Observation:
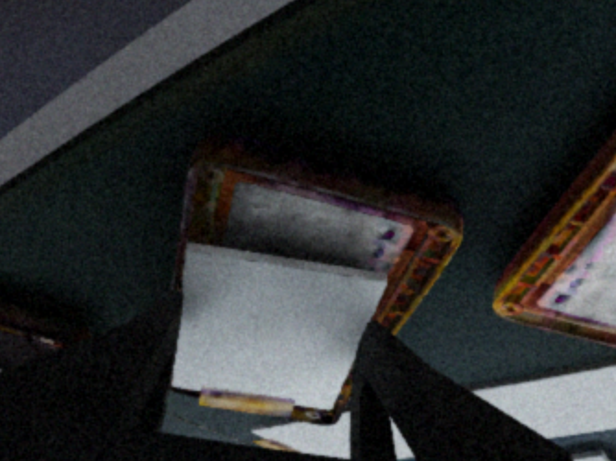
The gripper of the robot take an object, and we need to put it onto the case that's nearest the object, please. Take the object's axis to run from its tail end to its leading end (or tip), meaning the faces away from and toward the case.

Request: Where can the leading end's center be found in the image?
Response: [268, 332]
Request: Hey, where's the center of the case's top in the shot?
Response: [276, 326]
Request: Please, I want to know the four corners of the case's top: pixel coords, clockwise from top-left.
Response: [182, 149], [475, 223], [332, 428], [155, 387]
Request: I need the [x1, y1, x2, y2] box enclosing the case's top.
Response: [155, 149, 475, 428]
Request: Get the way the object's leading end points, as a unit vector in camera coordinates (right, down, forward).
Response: [0.07, -0.79, 0.61]
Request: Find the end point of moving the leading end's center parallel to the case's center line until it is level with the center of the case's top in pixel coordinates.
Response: [274, 303]
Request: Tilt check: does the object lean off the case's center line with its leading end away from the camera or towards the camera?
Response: away
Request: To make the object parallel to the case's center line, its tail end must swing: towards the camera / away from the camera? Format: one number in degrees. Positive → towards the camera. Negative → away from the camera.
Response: -7
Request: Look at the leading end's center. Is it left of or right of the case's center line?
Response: left
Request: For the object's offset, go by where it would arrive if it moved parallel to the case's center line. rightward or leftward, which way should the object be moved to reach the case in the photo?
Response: rightward
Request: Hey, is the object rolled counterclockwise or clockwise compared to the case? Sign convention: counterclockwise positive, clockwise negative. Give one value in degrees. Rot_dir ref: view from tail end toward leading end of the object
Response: 2
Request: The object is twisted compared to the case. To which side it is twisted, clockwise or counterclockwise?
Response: Counterclockwise
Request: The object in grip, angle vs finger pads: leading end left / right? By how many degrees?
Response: Unclear from this view: somewhere between 25° left and 14° right. A closer look or another angle would help.
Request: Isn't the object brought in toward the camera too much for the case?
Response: Yes
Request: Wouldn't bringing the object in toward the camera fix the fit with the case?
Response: No
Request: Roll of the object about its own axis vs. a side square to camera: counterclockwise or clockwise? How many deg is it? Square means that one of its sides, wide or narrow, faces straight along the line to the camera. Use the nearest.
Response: clockwise, 5°
